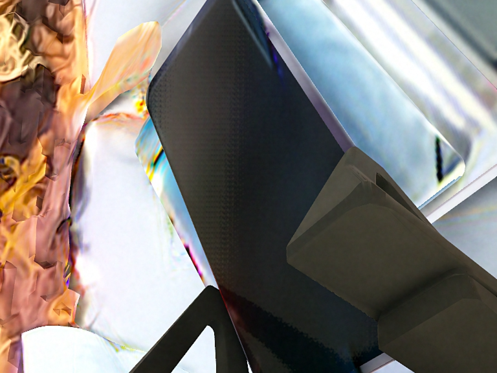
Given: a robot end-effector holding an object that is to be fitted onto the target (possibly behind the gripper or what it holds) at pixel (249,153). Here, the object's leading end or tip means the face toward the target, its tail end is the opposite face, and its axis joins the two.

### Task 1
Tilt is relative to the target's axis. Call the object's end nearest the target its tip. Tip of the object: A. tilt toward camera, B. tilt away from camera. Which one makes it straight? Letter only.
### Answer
B
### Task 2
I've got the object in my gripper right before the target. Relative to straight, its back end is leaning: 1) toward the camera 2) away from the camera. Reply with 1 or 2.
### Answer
2
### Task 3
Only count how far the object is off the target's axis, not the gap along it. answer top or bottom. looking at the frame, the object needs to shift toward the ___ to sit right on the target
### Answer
top
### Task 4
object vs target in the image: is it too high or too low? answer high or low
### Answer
low
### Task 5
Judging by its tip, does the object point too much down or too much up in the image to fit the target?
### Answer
down
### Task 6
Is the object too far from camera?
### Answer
No
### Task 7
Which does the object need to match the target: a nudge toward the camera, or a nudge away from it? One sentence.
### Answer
It needs a nudge away from the camera.
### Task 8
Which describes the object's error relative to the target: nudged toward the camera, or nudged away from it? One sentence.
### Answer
It's nudged toward the camera.
